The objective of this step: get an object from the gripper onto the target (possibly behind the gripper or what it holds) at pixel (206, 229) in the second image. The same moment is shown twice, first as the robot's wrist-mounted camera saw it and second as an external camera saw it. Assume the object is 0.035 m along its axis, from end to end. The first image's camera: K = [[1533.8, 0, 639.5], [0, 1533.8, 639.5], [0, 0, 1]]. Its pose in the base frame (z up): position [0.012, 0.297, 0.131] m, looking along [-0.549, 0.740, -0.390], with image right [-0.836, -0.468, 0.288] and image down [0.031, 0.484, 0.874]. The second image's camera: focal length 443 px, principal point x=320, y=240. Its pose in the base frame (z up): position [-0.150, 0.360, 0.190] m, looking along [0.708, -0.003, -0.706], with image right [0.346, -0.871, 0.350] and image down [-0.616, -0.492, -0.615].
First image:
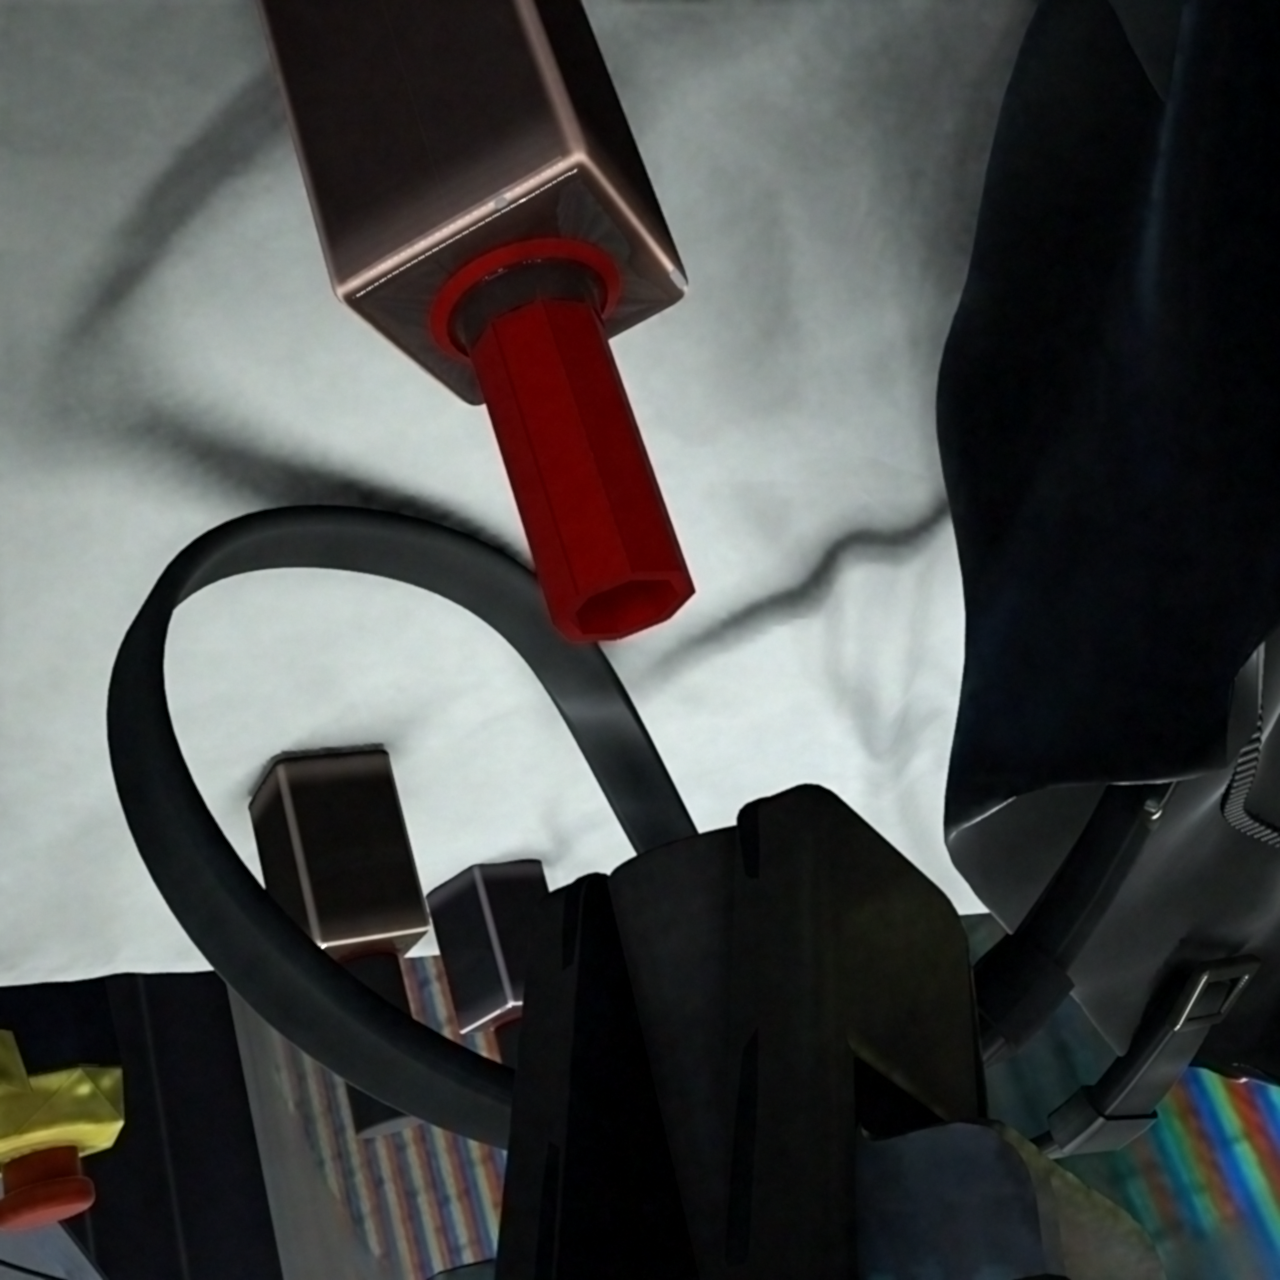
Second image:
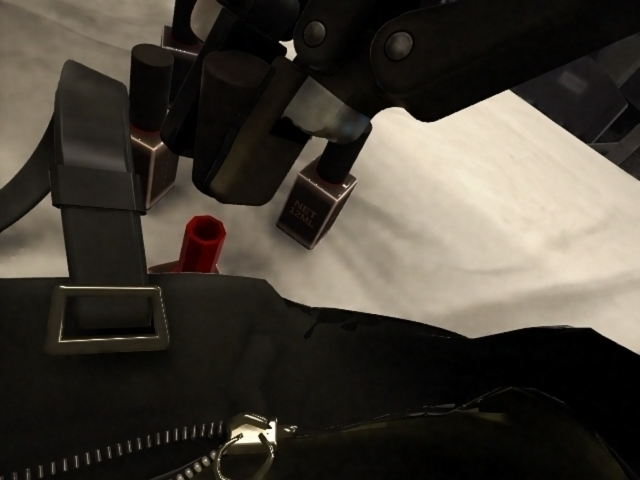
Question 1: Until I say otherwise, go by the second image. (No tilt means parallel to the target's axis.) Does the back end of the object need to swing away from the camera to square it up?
No
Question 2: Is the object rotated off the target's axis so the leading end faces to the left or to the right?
Right
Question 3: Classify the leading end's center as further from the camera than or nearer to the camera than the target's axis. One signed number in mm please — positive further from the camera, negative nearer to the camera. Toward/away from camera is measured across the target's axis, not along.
-0.2
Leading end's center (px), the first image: x=710, y=852
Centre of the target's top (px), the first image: x=624, y=607
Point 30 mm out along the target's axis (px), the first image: x=734, y=943
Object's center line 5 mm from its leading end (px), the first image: x=726, y=914
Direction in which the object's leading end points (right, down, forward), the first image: [-0.23, -0.91, 0.33]
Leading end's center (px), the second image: x=222, y=180
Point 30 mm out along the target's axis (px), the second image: x=224, y=160
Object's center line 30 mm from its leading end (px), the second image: x=237, y=85
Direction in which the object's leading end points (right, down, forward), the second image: [-0.28, 0.67, 0.69]
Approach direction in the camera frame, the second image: [-0.35, 0.62, 0.71]
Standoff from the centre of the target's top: 22.7 mm
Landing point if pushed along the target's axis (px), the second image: x=208, y=230
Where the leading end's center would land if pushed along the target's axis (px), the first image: x=628, y=603
